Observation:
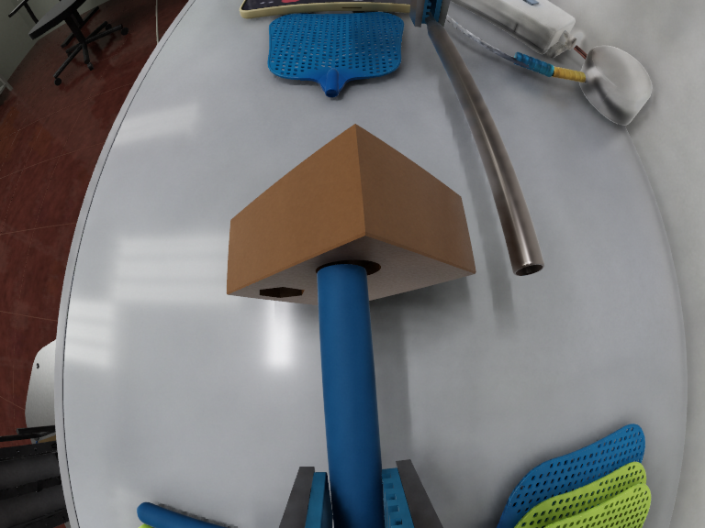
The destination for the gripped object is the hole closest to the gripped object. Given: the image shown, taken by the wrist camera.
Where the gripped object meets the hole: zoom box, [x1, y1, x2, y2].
[220, 210, 450, 440]
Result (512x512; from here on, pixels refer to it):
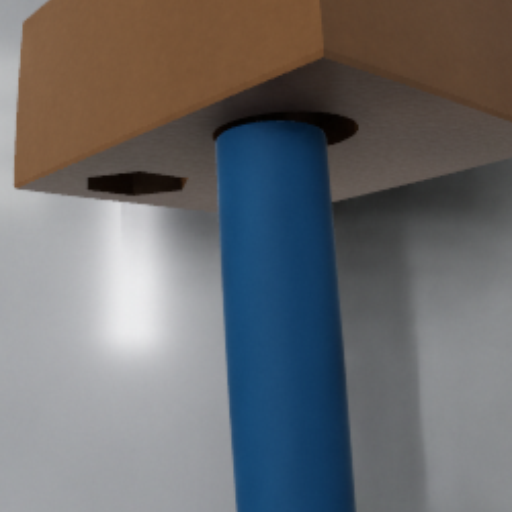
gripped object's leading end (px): (270, 137)
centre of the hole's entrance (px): (285, 133)
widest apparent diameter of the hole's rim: 146 px
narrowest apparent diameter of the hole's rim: 40 px
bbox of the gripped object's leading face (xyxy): [215, 118, 325, 153]
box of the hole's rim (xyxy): [212, 111, 358, 152]
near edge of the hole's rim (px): (284, 111)
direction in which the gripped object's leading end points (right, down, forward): [-0.07, -0.94, 0.33]
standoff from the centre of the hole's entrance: 1.1 mm
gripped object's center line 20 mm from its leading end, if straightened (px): (281, 318)
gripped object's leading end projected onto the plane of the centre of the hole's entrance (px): (270, 128)
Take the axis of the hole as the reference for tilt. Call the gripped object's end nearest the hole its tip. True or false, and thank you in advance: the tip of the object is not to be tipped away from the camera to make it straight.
True
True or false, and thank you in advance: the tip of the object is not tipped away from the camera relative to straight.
False
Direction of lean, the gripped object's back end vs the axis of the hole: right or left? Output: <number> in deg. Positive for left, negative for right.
-0.2
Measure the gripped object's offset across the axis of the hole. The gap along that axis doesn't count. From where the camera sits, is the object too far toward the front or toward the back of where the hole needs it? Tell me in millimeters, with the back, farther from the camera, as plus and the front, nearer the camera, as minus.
-2.6 mm
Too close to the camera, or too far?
Too close.
